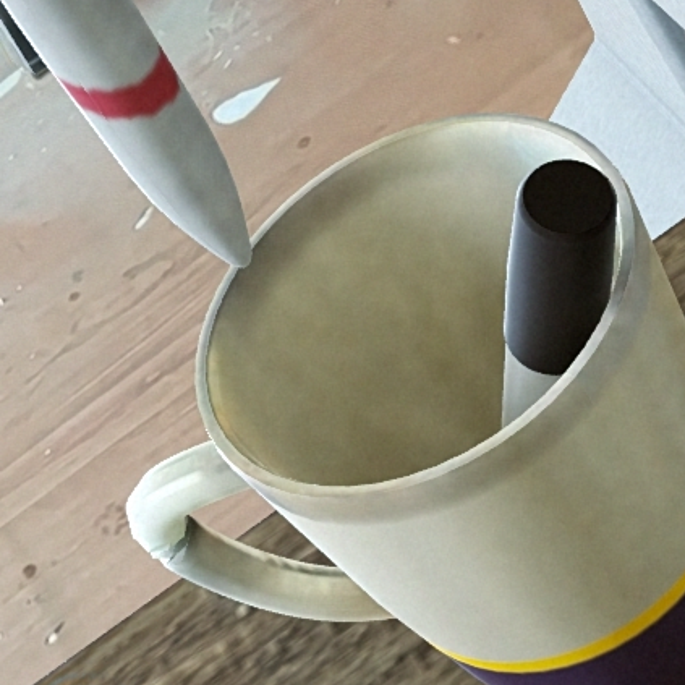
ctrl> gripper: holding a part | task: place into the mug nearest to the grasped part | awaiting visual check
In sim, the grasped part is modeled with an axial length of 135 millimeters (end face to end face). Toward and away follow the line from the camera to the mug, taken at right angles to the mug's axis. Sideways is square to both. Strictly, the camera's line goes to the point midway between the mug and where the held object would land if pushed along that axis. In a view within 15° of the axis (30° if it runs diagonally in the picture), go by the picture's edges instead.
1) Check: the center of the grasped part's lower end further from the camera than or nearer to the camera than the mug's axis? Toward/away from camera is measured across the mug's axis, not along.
Further
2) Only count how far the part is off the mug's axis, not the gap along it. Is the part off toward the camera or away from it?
away
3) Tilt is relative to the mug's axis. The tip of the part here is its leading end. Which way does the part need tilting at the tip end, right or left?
Right
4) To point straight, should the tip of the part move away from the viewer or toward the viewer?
away
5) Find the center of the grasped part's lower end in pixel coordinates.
(246, 265)
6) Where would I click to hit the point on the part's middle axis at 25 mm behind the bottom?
(178, 164)
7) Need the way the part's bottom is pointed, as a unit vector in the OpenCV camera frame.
[0.37, 0.67, 0.64]
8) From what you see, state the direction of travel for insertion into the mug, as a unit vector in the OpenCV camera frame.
[0.38, 0.61, 0.70]
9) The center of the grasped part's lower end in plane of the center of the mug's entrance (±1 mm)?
No
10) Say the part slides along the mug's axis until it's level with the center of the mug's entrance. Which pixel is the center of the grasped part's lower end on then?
(280, 310)
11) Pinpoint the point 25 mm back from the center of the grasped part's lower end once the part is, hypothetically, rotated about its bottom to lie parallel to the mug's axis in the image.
(175, 173)
